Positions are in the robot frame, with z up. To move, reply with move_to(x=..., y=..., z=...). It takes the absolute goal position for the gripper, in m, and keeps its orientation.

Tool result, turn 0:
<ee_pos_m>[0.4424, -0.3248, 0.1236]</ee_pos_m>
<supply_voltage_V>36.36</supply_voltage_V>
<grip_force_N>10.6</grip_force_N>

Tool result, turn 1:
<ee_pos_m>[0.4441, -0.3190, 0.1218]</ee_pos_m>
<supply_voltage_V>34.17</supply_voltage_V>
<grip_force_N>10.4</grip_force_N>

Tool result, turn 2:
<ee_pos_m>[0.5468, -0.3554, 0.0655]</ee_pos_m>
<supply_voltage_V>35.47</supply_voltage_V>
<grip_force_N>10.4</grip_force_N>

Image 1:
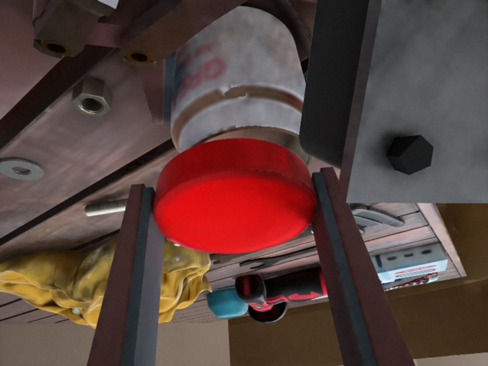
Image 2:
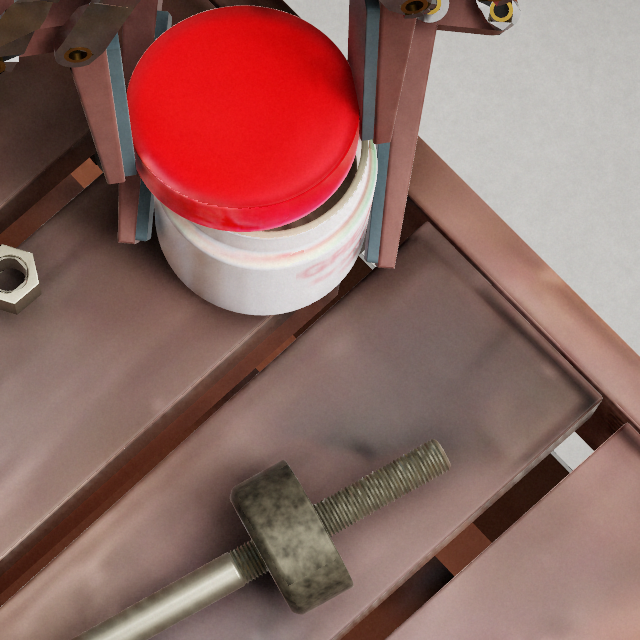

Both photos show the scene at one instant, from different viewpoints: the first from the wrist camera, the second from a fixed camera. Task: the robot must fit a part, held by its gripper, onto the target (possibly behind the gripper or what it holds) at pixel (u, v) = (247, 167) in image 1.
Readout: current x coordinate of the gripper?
0.5468 m
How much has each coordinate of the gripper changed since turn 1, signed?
[0.1027, -0.0364, -0.0563]
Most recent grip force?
10.4 N
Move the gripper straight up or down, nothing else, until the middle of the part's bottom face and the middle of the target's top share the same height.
move_to(x=0.5468, y=-0.3554, z=0.0563)
